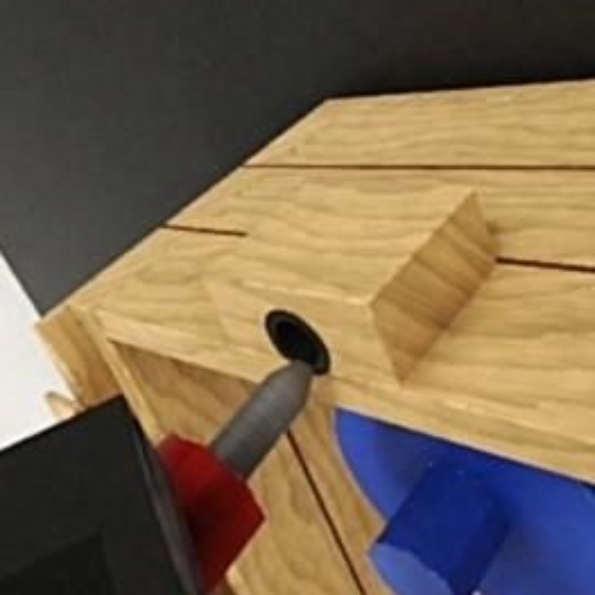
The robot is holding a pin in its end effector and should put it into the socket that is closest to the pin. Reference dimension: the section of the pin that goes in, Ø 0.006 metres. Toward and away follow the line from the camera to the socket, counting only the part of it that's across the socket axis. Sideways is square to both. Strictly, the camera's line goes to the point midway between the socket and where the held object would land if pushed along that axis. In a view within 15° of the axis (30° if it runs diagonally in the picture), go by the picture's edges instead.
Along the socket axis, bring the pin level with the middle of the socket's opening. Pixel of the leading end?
(319,351)
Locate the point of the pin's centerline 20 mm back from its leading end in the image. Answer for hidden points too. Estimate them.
(202,493)
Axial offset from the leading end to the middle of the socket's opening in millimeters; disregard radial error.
3.1 mm
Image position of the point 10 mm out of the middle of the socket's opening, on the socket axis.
(247,393)
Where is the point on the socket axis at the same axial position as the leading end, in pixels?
(282,358)
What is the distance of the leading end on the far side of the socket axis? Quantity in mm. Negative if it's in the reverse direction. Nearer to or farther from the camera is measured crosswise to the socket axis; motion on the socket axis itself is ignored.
-2.4
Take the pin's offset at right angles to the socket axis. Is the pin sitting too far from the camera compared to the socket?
No
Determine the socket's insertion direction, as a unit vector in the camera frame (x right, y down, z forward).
[0.63, -0.52, 0.58]
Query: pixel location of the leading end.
(304,367)
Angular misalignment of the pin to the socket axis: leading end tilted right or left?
Left
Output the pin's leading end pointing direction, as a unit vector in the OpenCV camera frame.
[0.59, -0.58, 0.56]
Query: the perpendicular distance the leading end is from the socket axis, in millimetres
3.7 mm
